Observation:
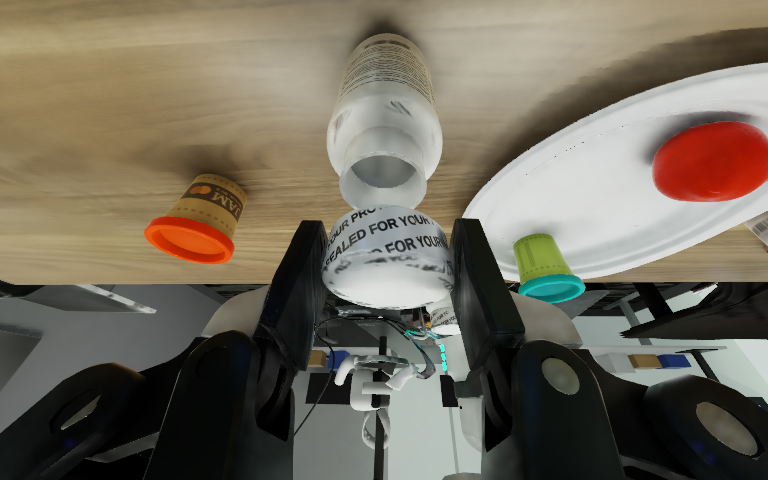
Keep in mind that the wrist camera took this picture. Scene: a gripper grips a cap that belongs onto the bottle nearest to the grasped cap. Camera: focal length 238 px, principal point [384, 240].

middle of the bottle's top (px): [382, 189]
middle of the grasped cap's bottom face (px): [388, 241]
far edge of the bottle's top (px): [382, 218]
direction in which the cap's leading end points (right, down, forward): [0.04, -0.81, 0.59]
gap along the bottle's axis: 1.74 cm
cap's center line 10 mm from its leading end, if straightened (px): [387, 268]
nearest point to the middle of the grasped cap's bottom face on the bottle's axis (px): [381, 229]

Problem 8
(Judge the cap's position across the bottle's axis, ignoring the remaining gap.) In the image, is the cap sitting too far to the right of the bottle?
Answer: Yes

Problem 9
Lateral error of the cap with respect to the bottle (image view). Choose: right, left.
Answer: Right

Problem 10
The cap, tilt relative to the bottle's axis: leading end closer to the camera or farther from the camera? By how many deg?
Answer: 1° farther

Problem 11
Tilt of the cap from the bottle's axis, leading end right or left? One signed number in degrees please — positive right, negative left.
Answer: 1

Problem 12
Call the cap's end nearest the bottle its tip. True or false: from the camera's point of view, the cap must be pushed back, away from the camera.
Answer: False
